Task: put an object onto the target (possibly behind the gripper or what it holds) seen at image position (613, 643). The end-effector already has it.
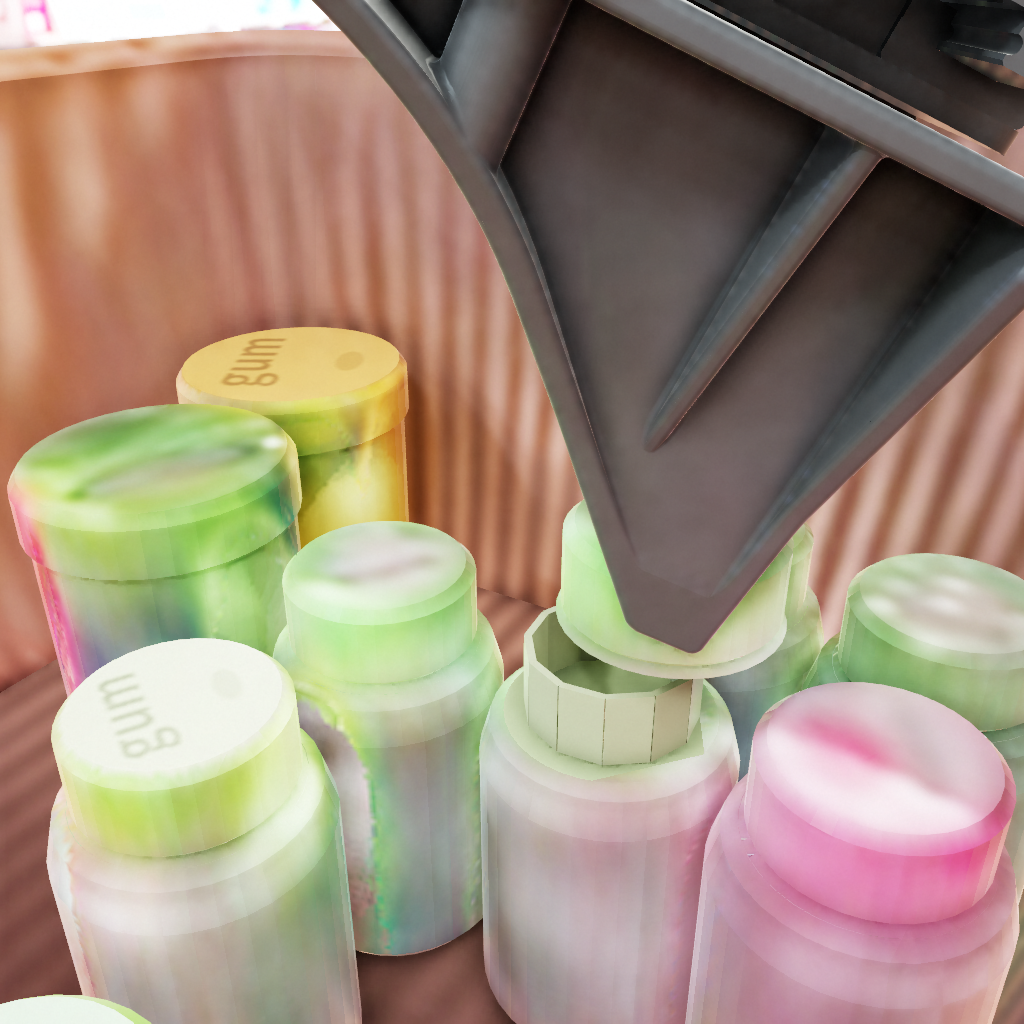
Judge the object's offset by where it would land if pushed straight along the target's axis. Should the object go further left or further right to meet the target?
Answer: left
